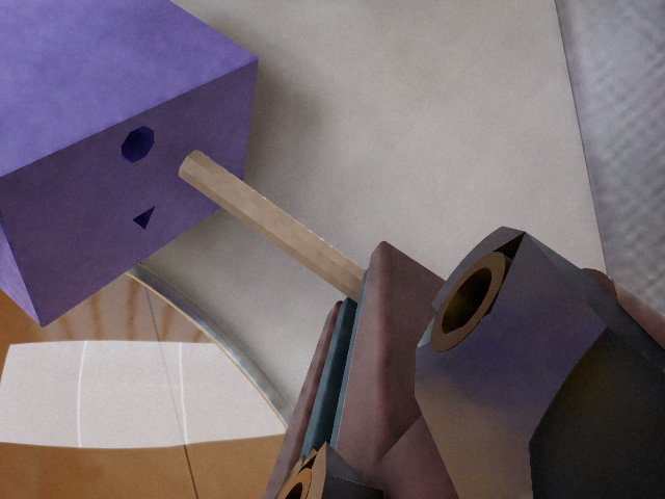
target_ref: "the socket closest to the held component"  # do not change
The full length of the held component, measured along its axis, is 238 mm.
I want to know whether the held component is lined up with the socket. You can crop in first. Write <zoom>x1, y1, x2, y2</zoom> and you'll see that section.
<zoom>70, 80, 280, 290</zoom>
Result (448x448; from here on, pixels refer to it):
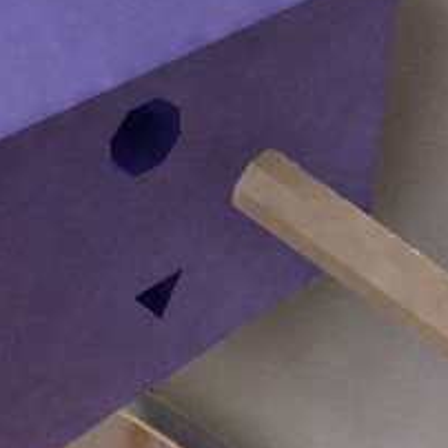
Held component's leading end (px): (255, 177)
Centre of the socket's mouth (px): (146, 138)
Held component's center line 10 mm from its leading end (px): (342, 239)
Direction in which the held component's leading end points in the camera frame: [-0.81, -0.58, 0.04]
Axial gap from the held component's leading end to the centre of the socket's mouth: 13.8 mm
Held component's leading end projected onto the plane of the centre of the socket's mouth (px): (152, 101)
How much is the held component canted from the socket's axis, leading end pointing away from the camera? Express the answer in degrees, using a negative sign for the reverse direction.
-11
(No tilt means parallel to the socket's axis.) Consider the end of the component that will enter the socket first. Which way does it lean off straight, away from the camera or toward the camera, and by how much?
Toward the camera, 11°
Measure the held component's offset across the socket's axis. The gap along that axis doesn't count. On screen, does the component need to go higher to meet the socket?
No
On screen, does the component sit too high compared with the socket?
Yes
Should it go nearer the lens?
No
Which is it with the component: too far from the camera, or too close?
Too close to the camera, 2.6 mm.
